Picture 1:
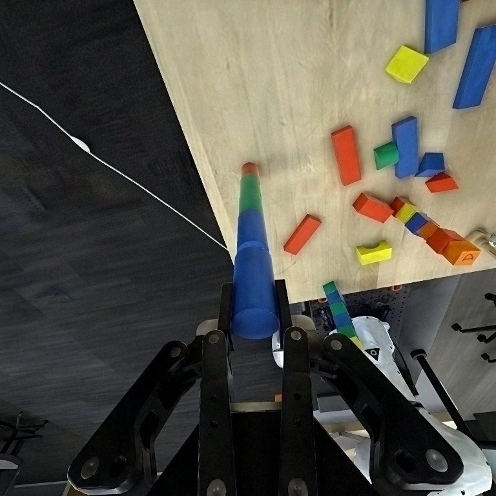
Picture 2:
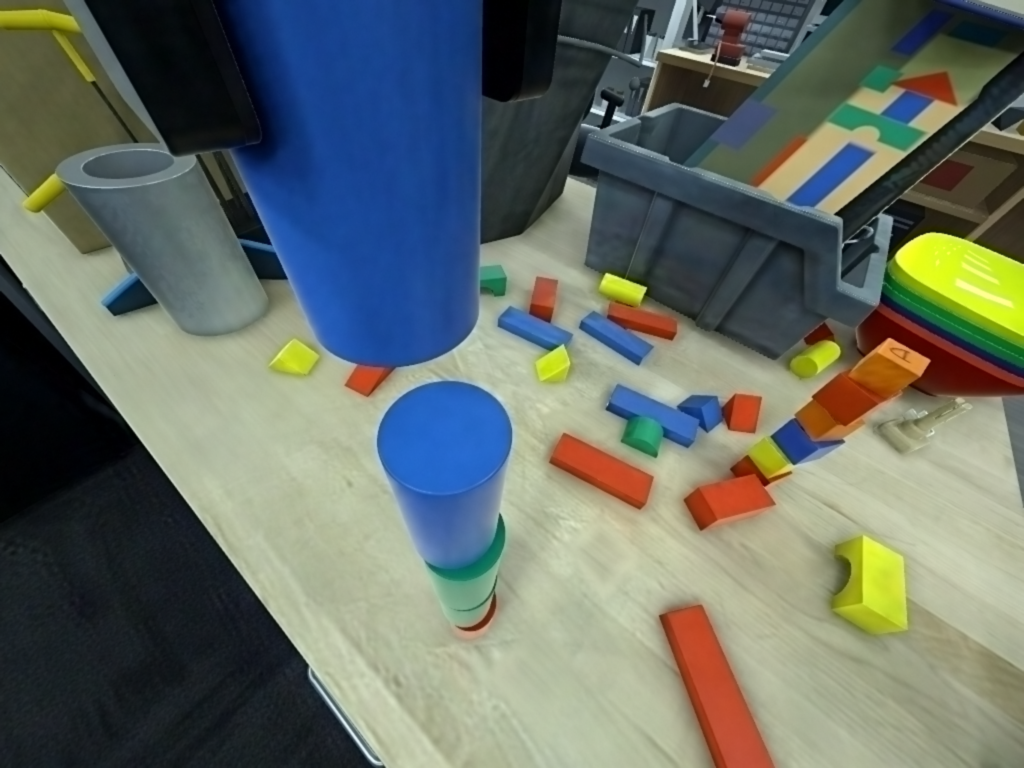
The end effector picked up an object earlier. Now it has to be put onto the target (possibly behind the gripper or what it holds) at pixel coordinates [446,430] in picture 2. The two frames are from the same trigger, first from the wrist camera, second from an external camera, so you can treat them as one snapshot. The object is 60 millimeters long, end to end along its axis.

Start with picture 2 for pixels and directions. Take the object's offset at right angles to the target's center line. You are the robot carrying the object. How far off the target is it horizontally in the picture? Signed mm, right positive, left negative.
-6.2 mm
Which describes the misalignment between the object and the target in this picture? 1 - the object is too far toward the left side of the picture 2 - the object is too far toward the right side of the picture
1
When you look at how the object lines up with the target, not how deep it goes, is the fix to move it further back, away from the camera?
No
